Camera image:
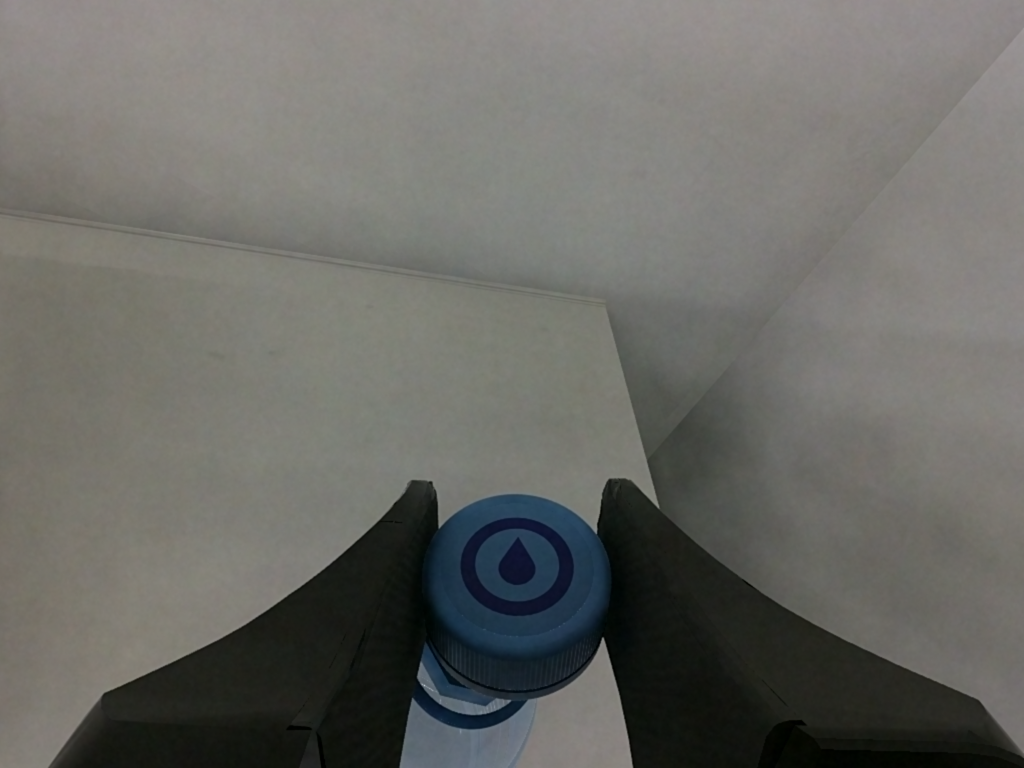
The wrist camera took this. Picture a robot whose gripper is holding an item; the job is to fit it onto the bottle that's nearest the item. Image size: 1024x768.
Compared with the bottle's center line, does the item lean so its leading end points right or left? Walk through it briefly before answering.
Leading end at (514, 607)
10 mm back along its center line: (516, 574)
If it were straight, that would be at (532, 587)
The difference has a component of 14.7 px left
At about 5.9 px/mm, that's 14.7 / 5.9 = 2.5 mm
Its top leans asin(2.5 / 10) = 14° that way, so its leading end points right
=> Right
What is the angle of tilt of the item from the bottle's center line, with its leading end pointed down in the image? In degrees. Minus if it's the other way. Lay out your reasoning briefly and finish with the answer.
Leading end at (514, 607)
10 mm back along its center line: (516, 574)
If it were straight, that would be at (532, 587)
The difference has a component of 12.0 px up in the image
At about 6.04 px/mm, that's 12.0 / 6.04 = 2.0 mm
Its top leans asin(2.0 / 10) = 12° that way, so its leading end points down in the image
=> 12
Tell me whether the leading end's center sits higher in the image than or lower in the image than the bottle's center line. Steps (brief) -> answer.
Leading end at (514, 607), bottle at (484, 628)
Gap along the axis ≈ 22.9 mm
Pushed straight on, it lands at (483, 644)
Its miss has a component of 16.8 px down in the image
Scale that way ≈ 5.09 px/mm
Offset = 16.8 / 5.09 = 3.3 mm
=> Lower
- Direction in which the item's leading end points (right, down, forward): [-0.02, 0.77, 0.63]
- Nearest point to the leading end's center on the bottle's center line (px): (516, 589)
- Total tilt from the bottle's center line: 19 deg
